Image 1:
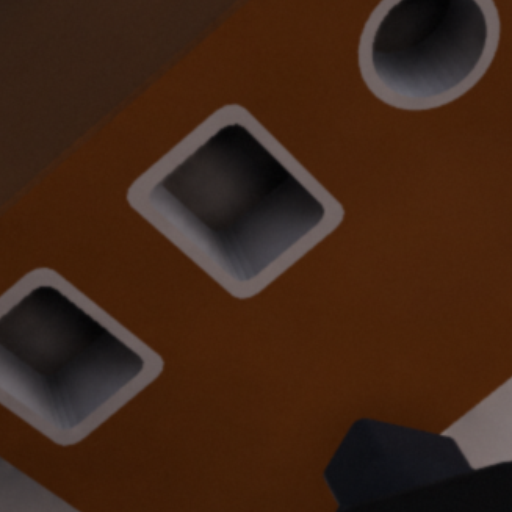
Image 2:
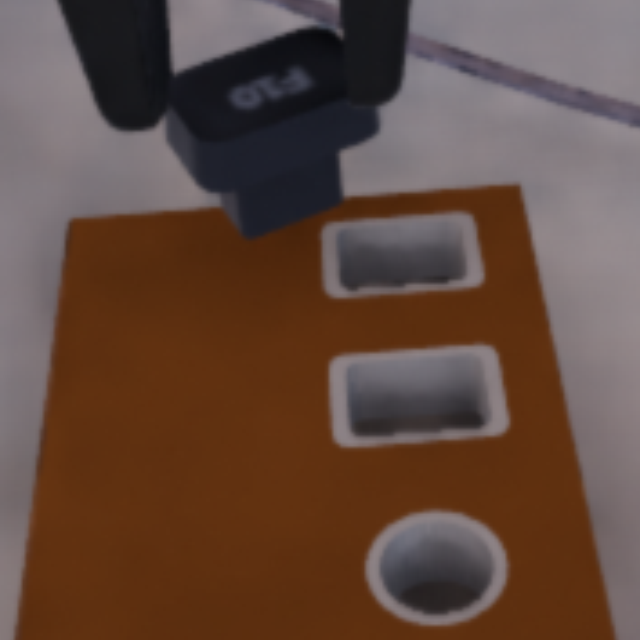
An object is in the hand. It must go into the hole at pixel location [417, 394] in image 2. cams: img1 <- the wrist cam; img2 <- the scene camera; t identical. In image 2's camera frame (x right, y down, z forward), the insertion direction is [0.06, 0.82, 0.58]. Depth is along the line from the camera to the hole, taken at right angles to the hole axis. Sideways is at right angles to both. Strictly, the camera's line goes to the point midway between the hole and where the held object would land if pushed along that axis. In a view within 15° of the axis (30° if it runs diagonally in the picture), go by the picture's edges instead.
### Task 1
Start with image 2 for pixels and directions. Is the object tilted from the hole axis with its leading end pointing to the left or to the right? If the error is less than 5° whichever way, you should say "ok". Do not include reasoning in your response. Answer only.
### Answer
ok
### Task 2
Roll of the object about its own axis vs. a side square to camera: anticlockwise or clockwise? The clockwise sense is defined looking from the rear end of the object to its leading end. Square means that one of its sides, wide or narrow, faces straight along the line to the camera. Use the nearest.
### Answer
Anticlockwise
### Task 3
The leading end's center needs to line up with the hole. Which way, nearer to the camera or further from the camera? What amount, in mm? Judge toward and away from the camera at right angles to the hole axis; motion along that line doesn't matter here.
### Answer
1.5 mm nearer
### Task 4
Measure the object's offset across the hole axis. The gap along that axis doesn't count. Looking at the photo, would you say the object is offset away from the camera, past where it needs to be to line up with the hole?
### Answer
Yes
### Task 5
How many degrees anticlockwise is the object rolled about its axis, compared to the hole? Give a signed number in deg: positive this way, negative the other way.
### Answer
+24
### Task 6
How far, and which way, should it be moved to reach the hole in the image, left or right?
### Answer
9.6 mm right
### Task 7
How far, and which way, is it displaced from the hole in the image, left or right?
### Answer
9.6 mm left
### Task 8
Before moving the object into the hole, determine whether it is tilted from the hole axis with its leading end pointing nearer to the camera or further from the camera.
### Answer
Further
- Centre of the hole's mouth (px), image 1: (238, 205)
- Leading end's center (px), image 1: (389, 459)
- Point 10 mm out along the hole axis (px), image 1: (277, 282)
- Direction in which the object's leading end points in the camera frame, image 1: [-0.36, -0.59, 0.73]
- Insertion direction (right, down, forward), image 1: [-0.33, -0.59, 0.74]
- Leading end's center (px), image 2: (282, 201)
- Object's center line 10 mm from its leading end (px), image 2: (268, 99)
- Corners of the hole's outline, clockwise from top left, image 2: (344, 363), (481, 352), (492, 426), (349, 438)
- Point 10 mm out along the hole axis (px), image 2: (412, 305)
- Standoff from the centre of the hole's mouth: 20.4 mm
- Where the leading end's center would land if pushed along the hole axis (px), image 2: (301, 390)
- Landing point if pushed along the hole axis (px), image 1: (300, 289)
